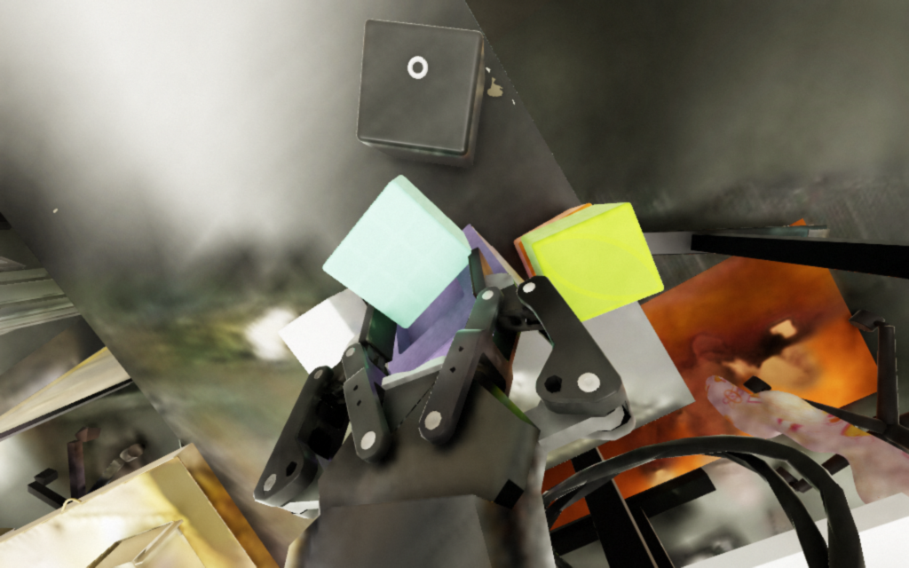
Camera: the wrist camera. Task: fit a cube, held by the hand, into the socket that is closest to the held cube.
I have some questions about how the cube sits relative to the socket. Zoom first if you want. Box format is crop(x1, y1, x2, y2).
crop(360, 180, 620, 440)
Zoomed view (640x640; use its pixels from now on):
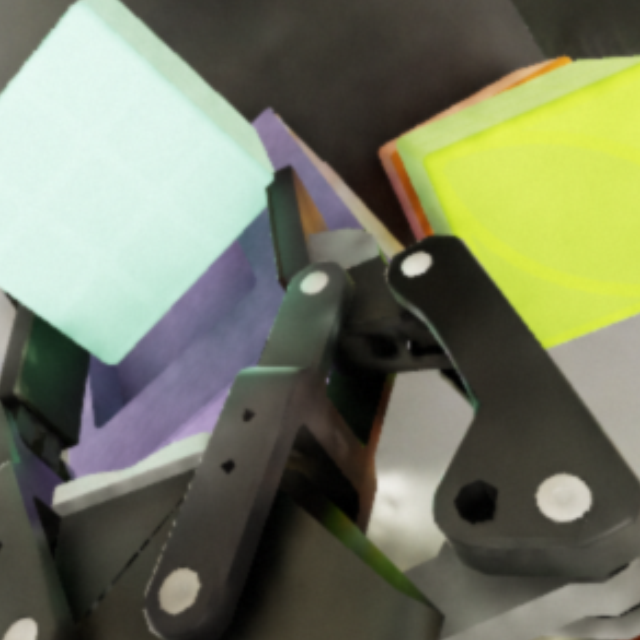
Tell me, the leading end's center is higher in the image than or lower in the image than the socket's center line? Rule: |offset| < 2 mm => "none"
Higher
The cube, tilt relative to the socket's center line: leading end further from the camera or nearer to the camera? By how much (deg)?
Nearer, 13°
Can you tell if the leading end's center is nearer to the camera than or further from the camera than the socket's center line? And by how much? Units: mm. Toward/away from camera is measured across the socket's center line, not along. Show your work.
Leading end at (192, 241), socket at (158, 301)
Gap along the axis ≈ 15.2 mm
Pushed straight in, it lands at (231, 272)
Its miss has a component of 39.3 px nearer to the camera
Scale that way ≈ 1.77 px/mm
Offset = 39.3 / 1.77 = 22.2 mm
=> Nearer, 22.2 mm
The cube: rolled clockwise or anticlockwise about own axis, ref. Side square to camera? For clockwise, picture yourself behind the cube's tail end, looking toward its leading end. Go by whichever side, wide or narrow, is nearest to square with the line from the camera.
Clockwise
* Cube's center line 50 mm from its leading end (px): (36, 115)
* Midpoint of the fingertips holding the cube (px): (173, 243)
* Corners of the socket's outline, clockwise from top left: (81, 316), (213, 188), (259, 283), (95, 433)
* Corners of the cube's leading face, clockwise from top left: (258, 132), (287, 188), (113, 371), (124, 279)
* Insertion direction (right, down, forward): [0.66, 0.55, 0.51]
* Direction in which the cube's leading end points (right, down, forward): [0.74, 0.60, 0.31]
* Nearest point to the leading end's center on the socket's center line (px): (120, 274)
